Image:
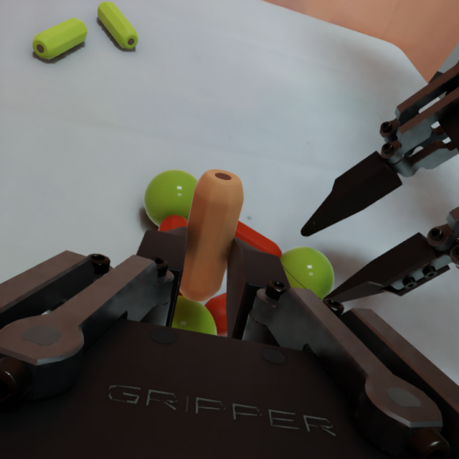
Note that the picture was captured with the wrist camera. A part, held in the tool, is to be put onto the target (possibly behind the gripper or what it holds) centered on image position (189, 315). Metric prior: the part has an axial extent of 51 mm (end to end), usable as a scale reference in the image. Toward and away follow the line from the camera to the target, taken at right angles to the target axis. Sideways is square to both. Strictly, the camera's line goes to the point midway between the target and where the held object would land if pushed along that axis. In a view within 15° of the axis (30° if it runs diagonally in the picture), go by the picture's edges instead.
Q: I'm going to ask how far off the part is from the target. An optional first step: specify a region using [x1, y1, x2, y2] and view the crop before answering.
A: [90, 90, 350, 350]
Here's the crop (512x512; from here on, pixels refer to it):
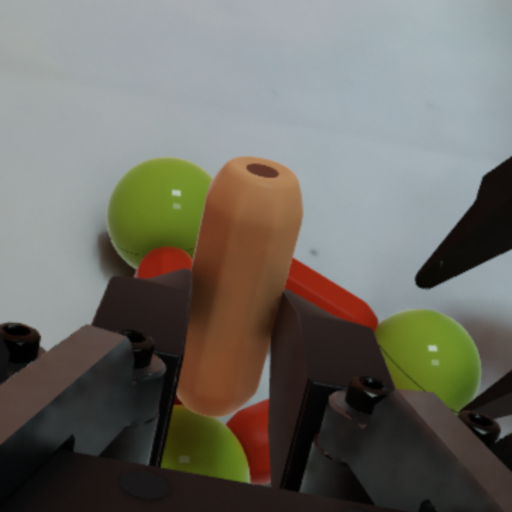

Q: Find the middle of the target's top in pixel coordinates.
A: (195, 443)

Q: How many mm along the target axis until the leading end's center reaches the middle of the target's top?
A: 14 mm

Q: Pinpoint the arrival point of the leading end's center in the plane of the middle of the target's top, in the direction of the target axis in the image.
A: (189, 433)

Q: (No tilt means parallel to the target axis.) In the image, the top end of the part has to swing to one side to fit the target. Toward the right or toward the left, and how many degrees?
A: Toward the right, 13°

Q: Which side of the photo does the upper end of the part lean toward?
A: The left.

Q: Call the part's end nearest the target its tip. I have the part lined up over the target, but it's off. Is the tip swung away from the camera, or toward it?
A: Toward the camera.

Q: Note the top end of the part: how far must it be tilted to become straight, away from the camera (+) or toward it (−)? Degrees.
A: -16°

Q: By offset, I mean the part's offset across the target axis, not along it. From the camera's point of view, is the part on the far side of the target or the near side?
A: The far side
